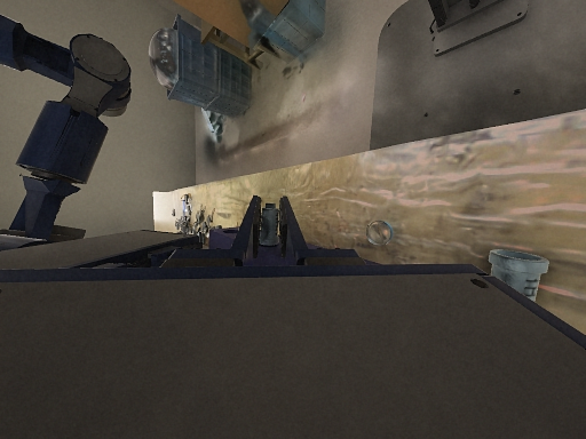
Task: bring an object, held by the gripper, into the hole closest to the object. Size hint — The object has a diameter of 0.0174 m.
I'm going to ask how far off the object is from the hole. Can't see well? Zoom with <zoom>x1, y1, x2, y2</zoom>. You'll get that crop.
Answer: <zoom>220, 160, 340, 280</zoom>
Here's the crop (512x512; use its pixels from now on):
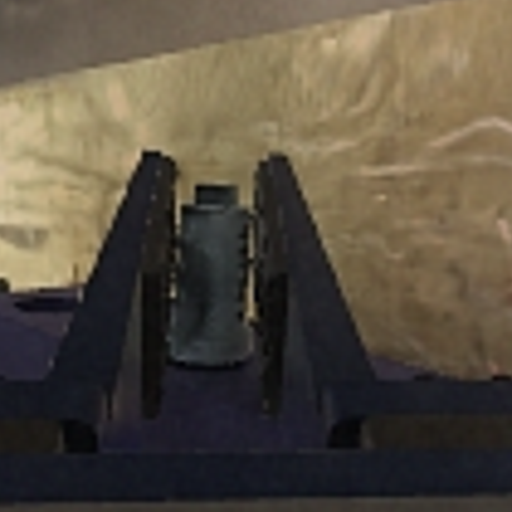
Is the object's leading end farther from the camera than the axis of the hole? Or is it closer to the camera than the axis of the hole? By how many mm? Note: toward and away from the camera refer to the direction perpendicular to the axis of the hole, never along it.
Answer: Can't tell exactly from this view: probably between 12.0 mm closer and 4.0 mm farther. A closer look or another angle would help.
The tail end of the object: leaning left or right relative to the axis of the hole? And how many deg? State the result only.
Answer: 0°
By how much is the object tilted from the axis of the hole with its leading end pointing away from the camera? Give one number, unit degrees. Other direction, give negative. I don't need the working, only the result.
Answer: 2
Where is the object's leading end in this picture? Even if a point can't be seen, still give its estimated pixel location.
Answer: (207, 350)
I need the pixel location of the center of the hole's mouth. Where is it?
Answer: (207, 359)
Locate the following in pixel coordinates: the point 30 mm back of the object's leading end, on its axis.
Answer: (216, 202)
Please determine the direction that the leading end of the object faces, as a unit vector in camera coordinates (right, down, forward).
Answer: [-0.08, 0.98, 0.18]
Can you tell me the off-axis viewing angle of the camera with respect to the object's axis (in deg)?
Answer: 73°
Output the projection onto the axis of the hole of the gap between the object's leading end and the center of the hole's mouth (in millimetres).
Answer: 2.7 mm
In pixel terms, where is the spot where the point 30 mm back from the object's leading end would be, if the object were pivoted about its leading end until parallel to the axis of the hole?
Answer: (215, 201)
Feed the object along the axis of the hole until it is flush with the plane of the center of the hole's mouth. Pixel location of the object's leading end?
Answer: (207, 363)
